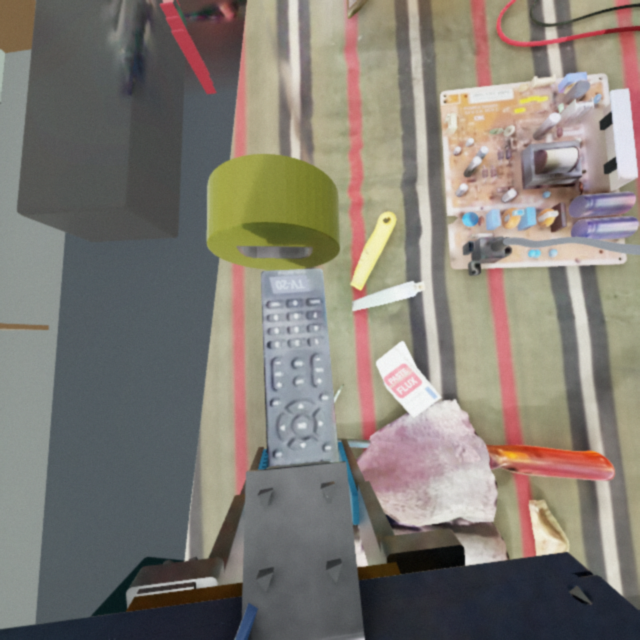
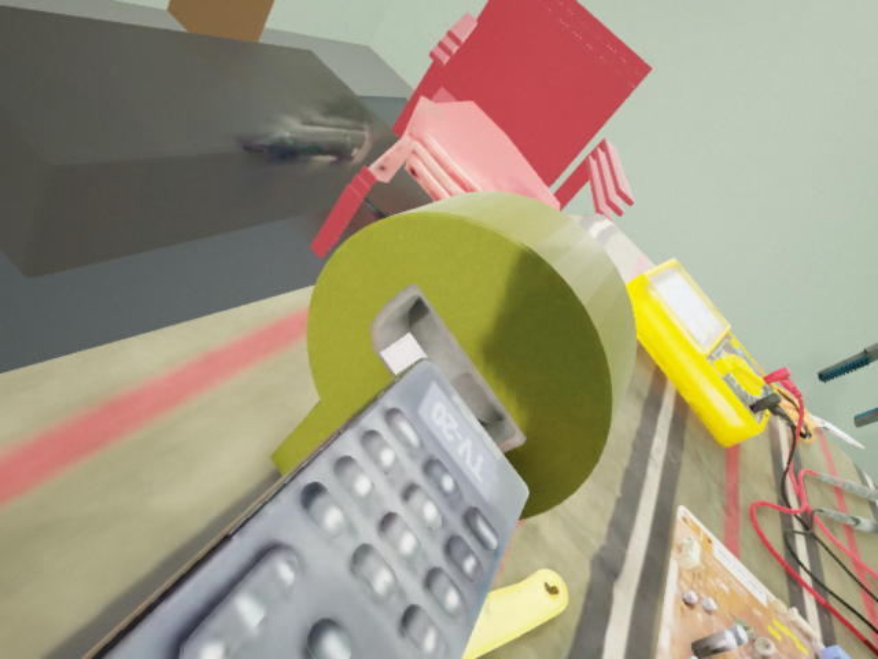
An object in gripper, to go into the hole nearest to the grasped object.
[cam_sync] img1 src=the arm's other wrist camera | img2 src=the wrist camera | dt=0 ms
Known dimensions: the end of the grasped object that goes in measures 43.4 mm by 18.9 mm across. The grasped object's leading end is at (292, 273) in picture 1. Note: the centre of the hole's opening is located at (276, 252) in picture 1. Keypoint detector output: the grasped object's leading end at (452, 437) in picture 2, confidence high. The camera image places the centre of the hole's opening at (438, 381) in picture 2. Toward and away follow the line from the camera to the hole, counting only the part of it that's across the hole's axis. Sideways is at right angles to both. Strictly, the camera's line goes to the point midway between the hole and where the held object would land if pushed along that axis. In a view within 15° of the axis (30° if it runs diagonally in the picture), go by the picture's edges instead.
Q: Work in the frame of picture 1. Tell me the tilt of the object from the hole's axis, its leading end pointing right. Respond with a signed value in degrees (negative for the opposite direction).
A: -2.7
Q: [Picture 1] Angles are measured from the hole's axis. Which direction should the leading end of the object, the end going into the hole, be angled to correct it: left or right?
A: right
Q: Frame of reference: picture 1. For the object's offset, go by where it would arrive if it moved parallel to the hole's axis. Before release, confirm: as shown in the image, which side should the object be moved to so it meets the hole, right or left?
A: Left
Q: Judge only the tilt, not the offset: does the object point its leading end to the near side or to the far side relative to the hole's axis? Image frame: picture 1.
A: Far side
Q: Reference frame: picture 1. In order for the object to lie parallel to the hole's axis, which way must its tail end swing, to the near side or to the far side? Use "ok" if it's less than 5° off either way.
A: ok
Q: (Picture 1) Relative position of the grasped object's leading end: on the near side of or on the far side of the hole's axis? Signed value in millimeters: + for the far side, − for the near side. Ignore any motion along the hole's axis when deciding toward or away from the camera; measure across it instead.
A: -7.3
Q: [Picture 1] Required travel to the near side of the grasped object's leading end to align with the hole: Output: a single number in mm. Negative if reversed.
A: -7.3
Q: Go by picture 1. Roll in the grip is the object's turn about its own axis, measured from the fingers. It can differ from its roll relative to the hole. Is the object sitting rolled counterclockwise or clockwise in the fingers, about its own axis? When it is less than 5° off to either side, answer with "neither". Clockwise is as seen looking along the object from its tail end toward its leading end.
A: neither
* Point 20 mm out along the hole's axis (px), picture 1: (276, 278)
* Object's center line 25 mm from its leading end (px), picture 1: (294, 307)
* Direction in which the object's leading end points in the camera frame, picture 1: [-0.07, -0.99, 0.11]
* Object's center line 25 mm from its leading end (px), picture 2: (409, 499)
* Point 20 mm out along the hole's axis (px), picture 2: (403, 414)
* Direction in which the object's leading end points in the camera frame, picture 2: [0.39, -0.36, 0.85]
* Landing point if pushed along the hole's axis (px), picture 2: (479, 405)
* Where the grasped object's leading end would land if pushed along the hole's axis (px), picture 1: (291, 249)
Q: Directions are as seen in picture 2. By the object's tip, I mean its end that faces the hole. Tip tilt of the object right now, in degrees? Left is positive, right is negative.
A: +3.2°
